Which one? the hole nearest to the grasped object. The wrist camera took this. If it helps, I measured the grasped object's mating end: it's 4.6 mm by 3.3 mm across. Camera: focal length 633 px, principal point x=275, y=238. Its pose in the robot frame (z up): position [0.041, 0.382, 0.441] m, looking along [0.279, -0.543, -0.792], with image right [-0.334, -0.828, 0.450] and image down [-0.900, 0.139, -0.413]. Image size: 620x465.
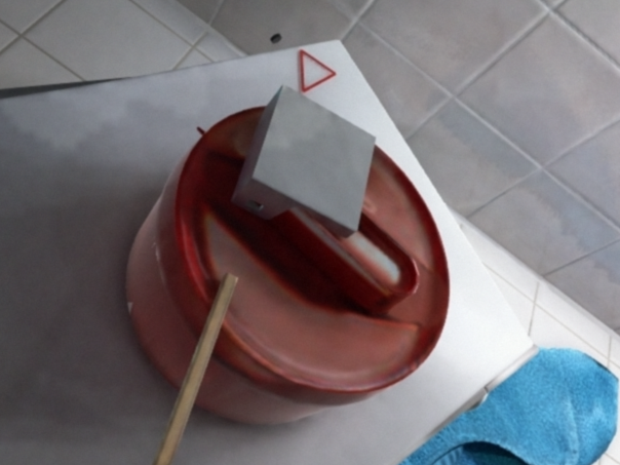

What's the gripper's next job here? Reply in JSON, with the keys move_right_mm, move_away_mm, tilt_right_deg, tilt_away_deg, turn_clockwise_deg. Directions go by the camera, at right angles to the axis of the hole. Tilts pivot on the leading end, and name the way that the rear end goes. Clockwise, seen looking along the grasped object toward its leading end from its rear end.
{"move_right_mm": 0.1, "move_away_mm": -1.8, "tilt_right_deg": 2, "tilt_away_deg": 5, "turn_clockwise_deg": -1}

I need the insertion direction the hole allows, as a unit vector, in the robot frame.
[0.80, -0.60, 0.00]

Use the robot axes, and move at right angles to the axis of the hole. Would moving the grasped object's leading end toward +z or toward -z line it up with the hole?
+z

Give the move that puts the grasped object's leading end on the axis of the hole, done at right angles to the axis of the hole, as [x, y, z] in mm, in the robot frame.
[0.2, 0.3, 1.8]
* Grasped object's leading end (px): x=230, y=277
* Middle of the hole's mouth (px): x=254, y=205
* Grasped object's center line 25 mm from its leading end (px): x=208, y=339
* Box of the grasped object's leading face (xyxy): [223, 271, 238, 282]
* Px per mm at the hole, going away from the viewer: 1.6
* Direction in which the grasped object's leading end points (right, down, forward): [0.24, -0.74, 0.63]
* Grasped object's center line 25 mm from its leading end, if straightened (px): x=209, y=343
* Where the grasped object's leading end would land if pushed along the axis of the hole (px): x=253, y=208
